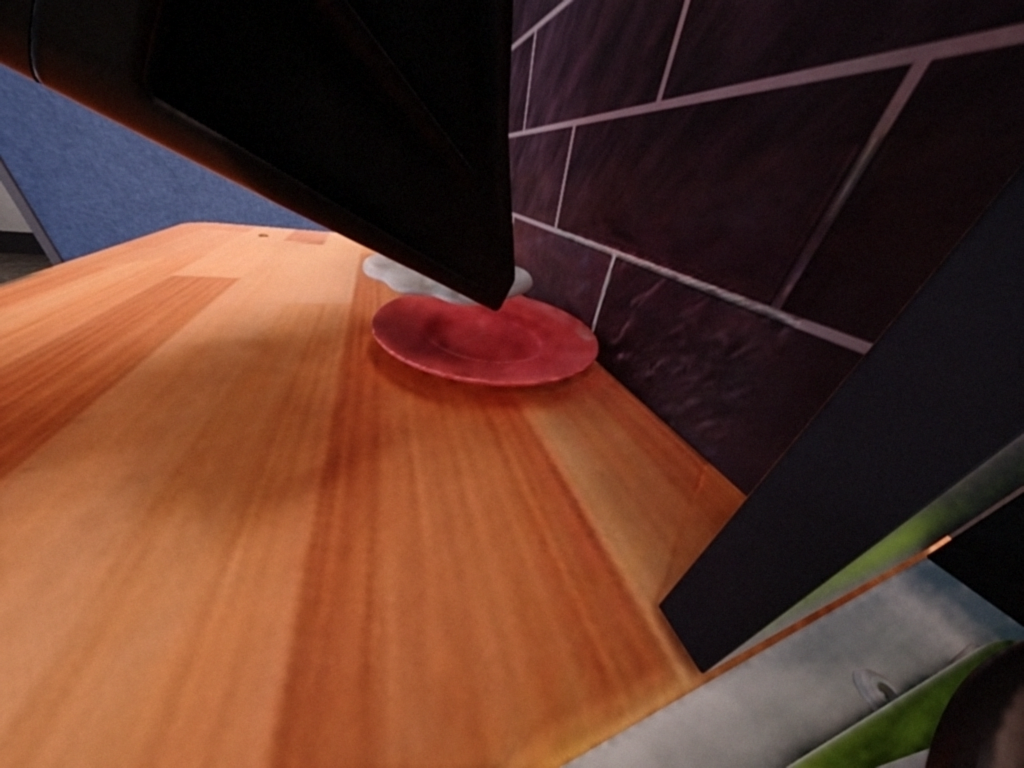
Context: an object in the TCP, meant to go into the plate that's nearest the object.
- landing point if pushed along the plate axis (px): (450, 328)
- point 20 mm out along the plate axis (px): (494, 278)
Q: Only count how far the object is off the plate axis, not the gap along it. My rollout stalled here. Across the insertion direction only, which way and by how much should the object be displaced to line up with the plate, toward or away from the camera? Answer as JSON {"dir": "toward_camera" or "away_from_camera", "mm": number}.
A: {"dir": "away_from_camera", "mm": 7.9}
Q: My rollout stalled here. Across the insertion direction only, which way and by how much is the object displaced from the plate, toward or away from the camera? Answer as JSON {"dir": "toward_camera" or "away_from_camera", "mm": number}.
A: {"dir": "toward_camera", "mm": 7.9}
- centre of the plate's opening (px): (489, 324)
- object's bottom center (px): (451, 280)
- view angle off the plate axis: 68°
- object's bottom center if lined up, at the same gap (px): (494, 279)
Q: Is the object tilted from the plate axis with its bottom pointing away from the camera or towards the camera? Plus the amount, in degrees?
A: 0°
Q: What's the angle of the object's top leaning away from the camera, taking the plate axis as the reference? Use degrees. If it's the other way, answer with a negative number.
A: 0
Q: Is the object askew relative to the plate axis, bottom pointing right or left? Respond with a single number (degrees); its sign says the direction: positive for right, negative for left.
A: +1
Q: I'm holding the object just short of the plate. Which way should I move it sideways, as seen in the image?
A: Right.
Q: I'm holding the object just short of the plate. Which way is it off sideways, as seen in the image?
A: Left.
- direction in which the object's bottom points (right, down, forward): [-0.12, 0.83, 0.54]
